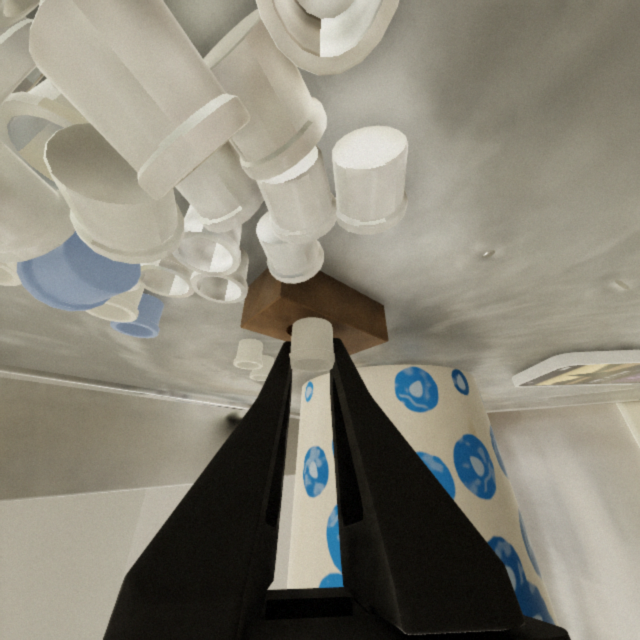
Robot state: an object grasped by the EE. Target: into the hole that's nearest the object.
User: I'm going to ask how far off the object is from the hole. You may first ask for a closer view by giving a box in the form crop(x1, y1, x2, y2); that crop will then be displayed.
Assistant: crop(260, 280, 360, 380)
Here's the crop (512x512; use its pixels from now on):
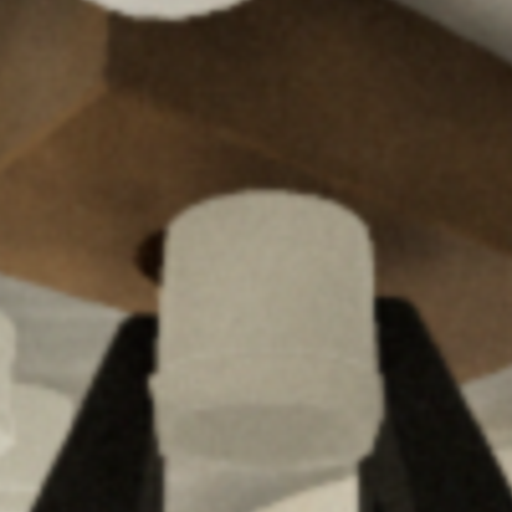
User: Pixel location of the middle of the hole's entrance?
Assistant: (237, 263)
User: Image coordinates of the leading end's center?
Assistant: (268, 236)
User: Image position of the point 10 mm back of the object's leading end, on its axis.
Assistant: (267, 350)
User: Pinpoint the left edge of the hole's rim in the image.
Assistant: (134, 260)
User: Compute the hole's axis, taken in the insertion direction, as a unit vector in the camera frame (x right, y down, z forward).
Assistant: [0.00, -0.88, 0.47]
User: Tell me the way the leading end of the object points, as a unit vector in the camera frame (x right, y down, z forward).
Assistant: [-0.01, -0.88, 0.47]
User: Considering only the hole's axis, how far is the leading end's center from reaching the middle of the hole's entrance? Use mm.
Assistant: 1.8 mm
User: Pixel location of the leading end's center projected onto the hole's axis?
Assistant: (236, 281)
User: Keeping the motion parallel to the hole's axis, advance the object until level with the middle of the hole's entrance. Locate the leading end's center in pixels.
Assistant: (268, 217)
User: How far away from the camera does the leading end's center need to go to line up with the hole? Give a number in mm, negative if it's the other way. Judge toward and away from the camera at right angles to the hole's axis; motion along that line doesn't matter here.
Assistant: 9.0
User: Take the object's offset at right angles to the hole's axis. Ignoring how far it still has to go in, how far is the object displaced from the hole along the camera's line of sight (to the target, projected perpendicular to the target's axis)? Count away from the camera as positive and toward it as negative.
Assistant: -9.0 mm
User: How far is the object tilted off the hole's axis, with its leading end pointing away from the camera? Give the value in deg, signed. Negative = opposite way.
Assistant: 0
